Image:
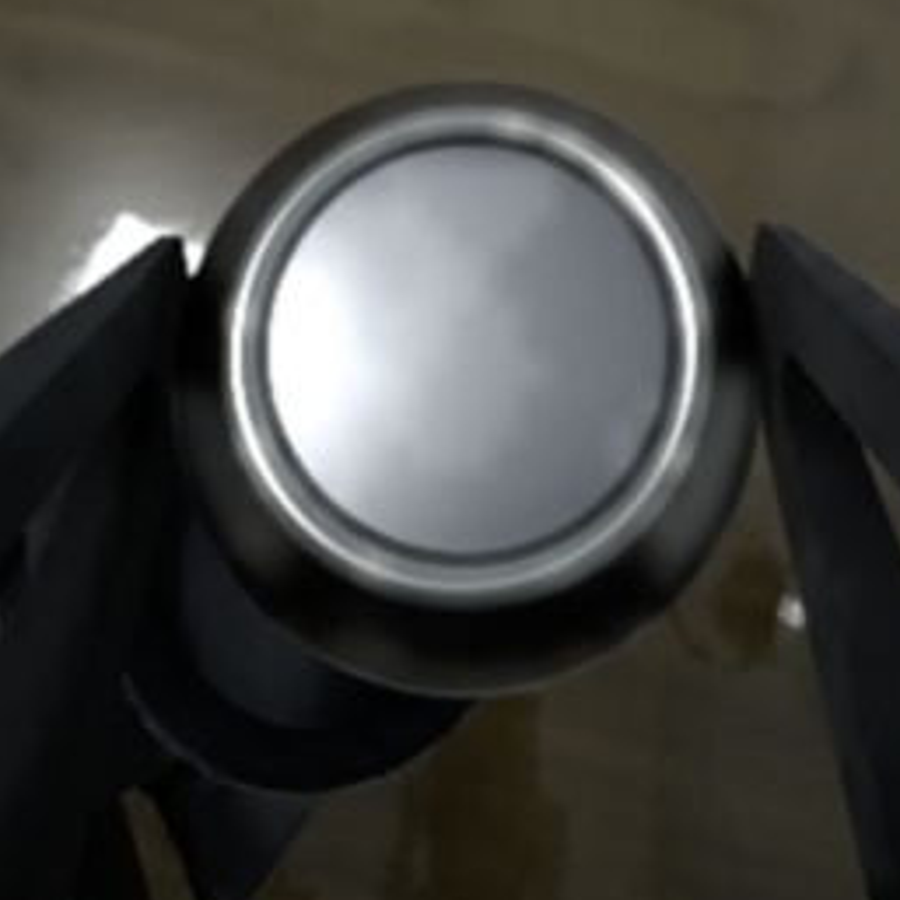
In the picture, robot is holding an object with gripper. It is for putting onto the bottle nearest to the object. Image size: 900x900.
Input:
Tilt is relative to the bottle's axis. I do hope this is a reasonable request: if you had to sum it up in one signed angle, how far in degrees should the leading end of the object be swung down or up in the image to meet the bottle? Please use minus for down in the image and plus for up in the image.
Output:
+4°
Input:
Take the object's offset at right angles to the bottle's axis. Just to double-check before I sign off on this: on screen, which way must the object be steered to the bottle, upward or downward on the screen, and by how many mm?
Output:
Downward, 17.2 mm
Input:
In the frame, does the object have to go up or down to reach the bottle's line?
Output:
It has to go down in the frame.
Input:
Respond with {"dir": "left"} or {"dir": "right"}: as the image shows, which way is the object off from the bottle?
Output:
{"dir": "right"}
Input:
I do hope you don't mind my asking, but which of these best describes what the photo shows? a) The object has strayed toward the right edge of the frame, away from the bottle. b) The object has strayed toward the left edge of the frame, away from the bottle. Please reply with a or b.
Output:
a
